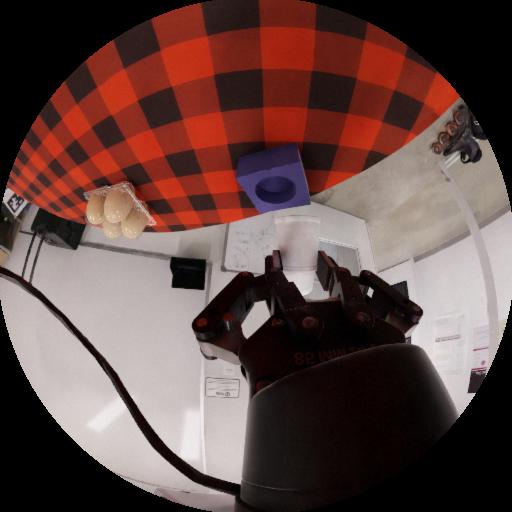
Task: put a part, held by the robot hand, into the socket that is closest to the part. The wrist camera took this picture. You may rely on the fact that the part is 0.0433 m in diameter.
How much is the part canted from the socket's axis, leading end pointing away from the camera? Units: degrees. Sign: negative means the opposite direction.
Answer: -25

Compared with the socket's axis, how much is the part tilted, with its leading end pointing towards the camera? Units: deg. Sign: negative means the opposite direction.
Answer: 25

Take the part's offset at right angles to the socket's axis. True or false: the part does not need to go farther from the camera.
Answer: False

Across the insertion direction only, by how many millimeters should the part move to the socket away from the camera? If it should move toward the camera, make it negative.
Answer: +3.6 mm

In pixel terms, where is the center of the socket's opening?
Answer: (275, 191)

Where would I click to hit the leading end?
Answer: (297, 218)

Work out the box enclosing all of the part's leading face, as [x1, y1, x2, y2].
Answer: [274, 214, 320, 221]

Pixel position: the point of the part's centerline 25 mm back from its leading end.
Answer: (298, 245)

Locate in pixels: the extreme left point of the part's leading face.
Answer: (274, 219)

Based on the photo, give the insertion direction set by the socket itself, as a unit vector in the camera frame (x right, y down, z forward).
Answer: [0.04, -0.93, 0.37]

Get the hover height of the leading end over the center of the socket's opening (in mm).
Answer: 40.6

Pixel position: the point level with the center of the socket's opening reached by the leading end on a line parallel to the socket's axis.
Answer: (294, 187)
